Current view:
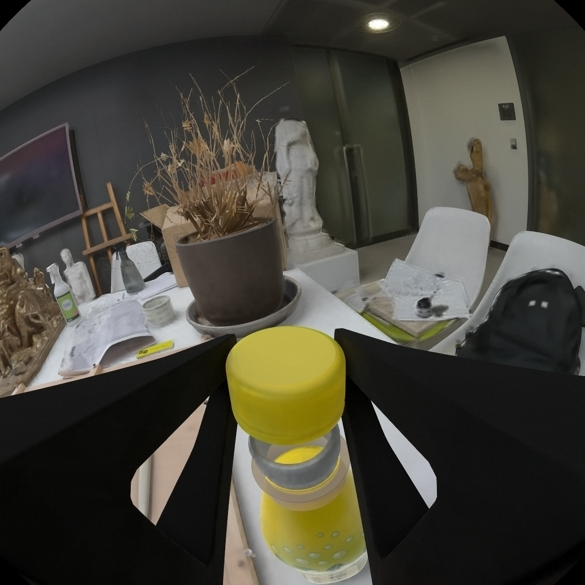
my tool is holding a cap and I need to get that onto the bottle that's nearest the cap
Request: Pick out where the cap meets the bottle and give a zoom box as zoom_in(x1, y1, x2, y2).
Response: zoom_in(190, 350, 380, 540)
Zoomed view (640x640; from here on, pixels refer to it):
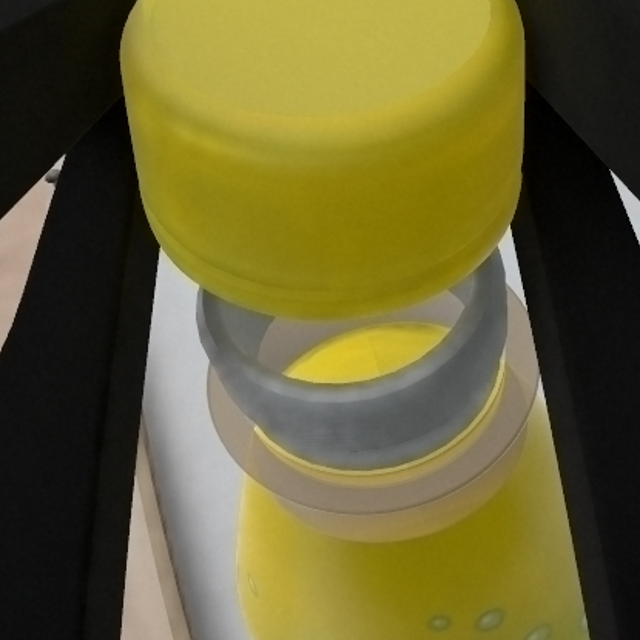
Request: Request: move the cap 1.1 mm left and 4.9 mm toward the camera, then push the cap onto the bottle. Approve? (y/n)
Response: No. Swing the cap's tail end 7.0° left, pivoting on its leading end. Then make that move, and push it straight on.
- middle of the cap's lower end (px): (331, 178)
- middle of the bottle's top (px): (344, 276)
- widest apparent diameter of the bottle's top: 303 px
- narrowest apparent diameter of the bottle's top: 232 px
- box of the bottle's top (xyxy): [197, 168, 496, 404]
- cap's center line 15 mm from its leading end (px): (321, 37)
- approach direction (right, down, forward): [0.16, 0.90, 0.41]
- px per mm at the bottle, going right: 11.8
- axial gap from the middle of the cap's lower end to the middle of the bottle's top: 7.3 mm
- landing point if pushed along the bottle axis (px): (345, 231)
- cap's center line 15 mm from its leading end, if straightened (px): (297, 44)
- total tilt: 7.1°
